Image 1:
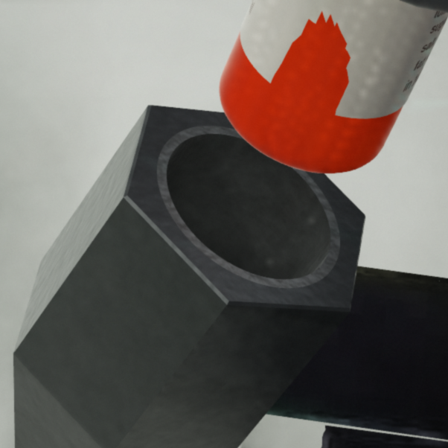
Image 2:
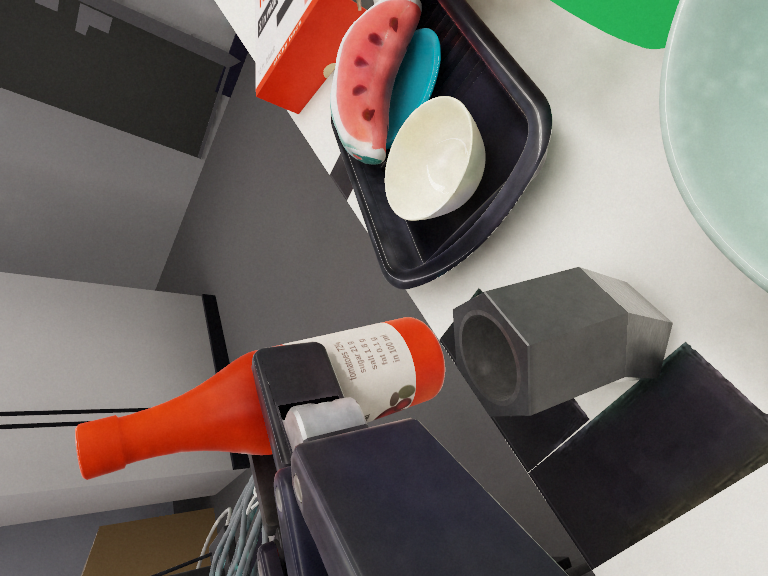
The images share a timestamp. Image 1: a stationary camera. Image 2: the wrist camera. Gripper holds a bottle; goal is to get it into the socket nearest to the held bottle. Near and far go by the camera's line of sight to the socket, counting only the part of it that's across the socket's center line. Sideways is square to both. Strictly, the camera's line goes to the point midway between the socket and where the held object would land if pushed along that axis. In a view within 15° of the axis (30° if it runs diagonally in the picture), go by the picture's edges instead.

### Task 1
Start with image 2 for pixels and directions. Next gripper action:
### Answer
Tilt the bottle's back end 10 deg away from the camera, pivoting on its leading end. Shift the bottle 8.0 mm down in the image. Then guide it straight in.

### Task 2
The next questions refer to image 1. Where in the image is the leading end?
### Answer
(295,124)

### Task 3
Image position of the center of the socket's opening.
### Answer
(249,205)

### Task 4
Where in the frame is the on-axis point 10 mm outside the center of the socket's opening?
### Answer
(274,171)

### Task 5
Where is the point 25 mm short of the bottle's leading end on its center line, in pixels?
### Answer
(345,15)

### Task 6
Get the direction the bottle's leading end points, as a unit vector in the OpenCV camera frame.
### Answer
[-0.30, 0.73, 0.61]

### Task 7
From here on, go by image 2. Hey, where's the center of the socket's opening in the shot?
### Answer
(487,357)

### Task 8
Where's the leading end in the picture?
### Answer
(422,356)

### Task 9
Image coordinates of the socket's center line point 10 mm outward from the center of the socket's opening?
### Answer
(466,364)

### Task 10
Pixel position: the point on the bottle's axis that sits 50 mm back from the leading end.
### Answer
(299,391)

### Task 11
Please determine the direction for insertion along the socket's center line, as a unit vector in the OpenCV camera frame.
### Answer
[0.91, -0.21, 0.37]

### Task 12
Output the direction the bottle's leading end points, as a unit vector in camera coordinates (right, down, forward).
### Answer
[0.84, -0.15, 0.52]

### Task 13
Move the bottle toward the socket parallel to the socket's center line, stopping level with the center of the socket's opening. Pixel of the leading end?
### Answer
(480,338)

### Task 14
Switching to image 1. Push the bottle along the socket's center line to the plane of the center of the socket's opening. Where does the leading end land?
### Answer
(225,218)

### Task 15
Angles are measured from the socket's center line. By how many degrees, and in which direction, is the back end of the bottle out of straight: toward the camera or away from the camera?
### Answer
2°, away from the camera

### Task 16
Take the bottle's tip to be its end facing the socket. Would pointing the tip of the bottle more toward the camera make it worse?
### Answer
Yes
